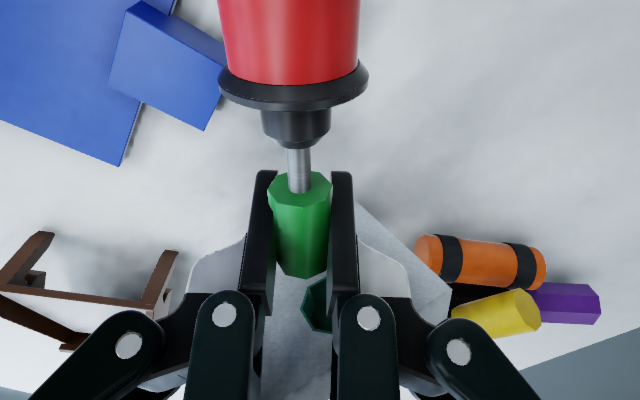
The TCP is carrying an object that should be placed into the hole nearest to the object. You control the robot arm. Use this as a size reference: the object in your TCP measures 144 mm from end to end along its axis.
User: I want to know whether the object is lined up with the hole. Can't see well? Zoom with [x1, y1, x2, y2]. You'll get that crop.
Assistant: [140, 100, 420, 380]
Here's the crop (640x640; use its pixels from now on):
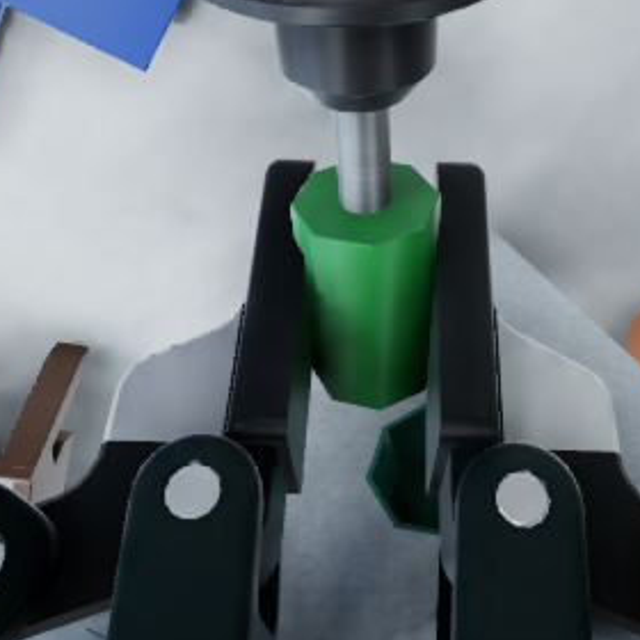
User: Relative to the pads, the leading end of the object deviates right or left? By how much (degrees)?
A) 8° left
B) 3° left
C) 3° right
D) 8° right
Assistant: C
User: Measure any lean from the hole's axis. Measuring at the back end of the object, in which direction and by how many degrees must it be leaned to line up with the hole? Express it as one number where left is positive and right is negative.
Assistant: +8°
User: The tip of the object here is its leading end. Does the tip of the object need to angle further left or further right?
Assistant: Further right
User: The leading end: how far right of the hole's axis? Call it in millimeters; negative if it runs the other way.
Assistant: -6.4
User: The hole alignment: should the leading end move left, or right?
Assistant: Right
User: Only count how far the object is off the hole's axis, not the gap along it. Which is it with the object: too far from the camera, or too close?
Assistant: Too far from the camera, 7.0 mm.
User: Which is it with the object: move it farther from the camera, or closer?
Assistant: Move it closer to the camera, 7.0 mm.
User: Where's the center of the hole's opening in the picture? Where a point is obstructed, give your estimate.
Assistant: (445, 463)
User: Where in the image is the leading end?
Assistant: (374, 361)
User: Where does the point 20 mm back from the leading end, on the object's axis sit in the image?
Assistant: (368, 250)
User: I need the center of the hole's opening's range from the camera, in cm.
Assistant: 11.8 cm
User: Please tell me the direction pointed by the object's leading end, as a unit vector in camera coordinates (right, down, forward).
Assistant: [0.01, 0.78, 0.63]
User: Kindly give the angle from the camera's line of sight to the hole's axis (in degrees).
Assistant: 33
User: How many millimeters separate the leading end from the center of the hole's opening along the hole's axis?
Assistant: 17.3 mm
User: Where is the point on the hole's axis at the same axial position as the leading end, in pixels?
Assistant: (430, 389)
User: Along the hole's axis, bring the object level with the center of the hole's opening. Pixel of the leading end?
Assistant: (394, 434)
